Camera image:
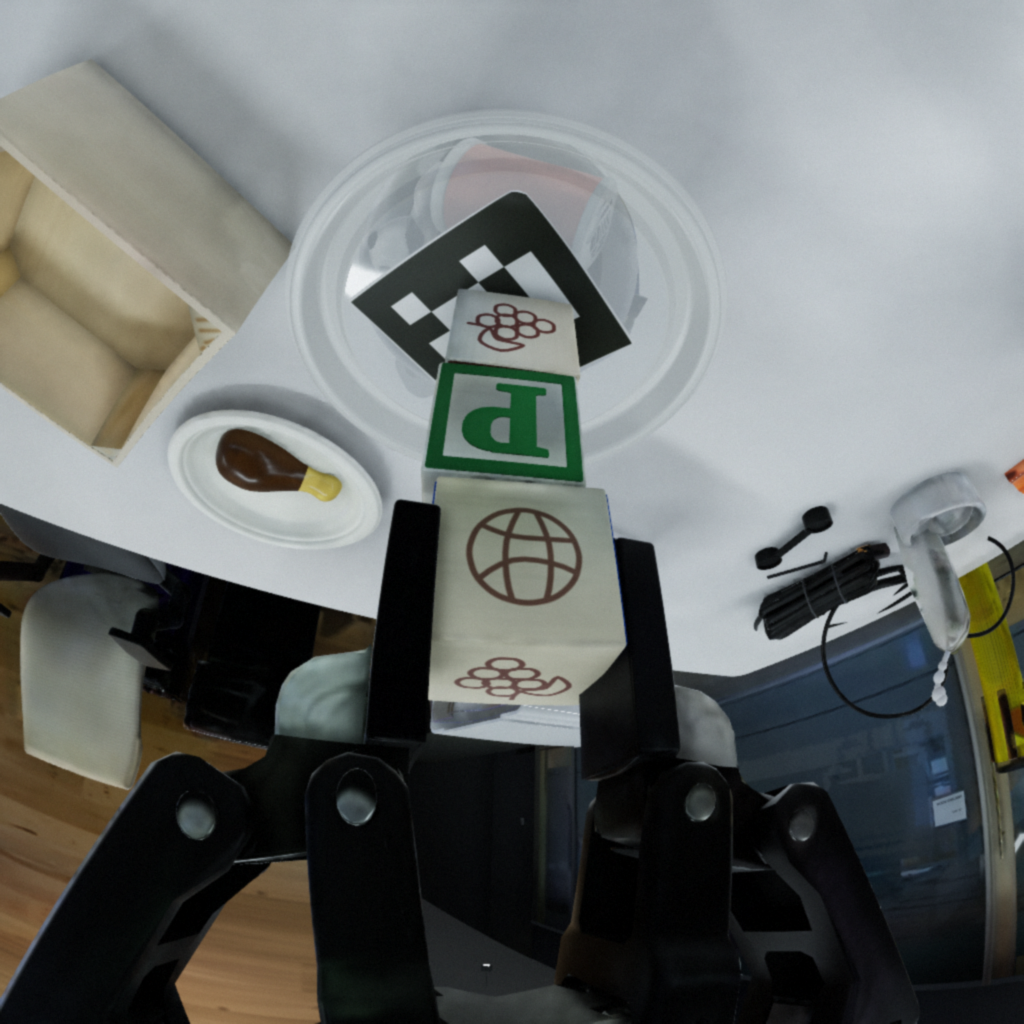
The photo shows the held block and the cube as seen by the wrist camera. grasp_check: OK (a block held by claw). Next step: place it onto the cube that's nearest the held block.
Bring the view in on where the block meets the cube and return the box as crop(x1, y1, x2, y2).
crop(350, 360, 730, 740)
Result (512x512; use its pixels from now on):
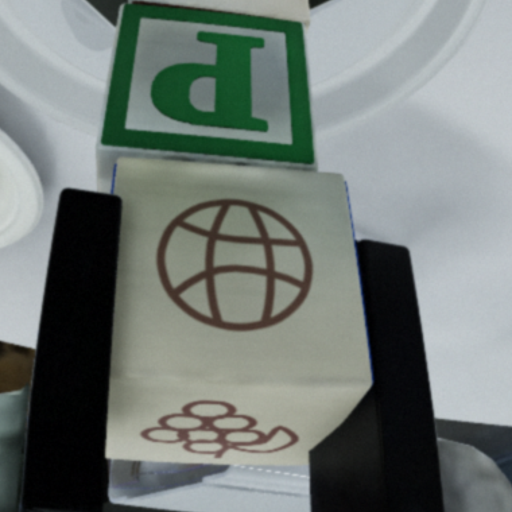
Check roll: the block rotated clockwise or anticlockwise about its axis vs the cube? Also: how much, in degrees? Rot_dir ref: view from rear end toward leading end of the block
1 deg anticlockwise
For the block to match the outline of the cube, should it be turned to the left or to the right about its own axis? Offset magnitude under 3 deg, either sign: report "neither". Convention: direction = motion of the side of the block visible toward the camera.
neither
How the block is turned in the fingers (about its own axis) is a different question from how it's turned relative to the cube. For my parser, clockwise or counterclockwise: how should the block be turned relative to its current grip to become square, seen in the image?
clockwise
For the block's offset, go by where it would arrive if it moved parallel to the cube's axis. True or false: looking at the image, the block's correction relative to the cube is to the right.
False
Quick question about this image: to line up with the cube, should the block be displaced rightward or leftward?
It should be displaced leftward.
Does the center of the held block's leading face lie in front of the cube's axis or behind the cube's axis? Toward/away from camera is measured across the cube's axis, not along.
In front
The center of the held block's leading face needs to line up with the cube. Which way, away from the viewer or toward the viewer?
Away
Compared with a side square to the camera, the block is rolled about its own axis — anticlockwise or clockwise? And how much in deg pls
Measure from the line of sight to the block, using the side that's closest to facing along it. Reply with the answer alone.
7 deg clockwise
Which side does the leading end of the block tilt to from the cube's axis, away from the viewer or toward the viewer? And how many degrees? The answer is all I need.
5 deg away
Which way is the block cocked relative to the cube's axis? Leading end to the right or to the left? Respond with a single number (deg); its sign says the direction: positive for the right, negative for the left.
-1
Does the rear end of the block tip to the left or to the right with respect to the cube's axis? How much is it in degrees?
1 deg right
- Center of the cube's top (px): (197, 217)
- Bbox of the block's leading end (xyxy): [115, 153, 347, 290]
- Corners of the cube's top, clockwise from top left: (93, 146), (321, 167), (276, 272), (98, 257)
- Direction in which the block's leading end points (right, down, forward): [0.00, -0.78, 0.62]
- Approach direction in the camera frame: [0.02, -0.83, 0.55]
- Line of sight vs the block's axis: 54 deg
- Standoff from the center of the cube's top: 3.3 mm
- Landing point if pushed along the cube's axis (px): (220, 211)
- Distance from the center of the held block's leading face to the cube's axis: 3.7 mm
